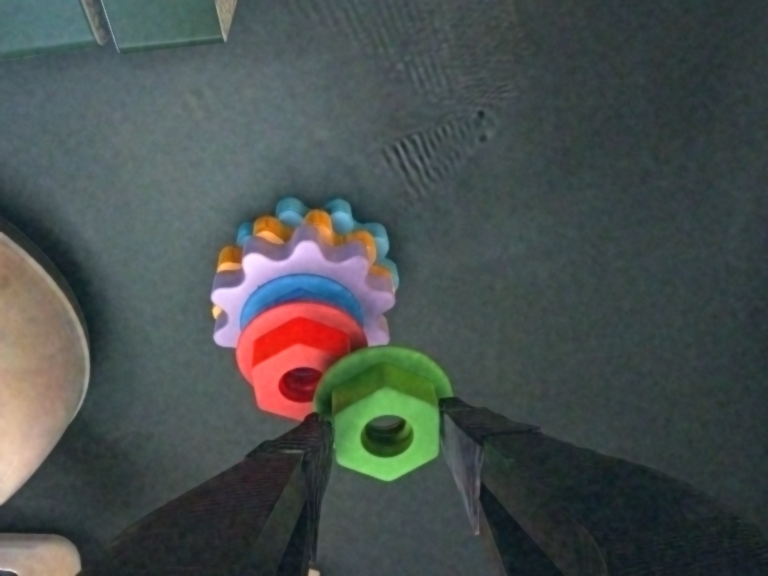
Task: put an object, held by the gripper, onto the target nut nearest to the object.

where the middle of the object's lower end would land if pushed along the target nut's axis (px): (381, 388)

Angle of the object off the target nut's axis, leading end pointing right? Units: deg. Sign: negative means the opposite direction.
1

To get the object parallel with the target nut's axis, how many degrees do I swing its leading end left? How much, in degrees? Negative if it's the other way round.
1

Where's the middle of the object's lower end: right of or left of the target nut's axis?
right
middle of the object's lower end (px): (382, 402)
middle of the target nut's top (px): (303, 386)
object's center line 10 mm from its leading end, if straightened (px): (387, 434)
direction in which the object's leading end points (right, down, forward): [-0.08, -0.44, 0.90]

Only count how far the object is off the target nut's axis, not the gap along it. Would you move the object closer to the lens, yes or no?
Yes

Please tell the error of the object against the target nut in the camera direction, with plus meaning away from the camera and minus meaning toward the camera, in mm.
+3 mm
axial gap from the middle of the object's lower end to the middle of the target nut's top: 5 mm
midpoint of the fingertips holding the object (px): (385, 417)

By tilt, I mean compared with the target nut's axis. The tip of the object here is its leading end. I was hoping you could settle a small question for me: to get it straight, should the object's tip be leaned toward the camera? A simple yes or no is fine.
Yes
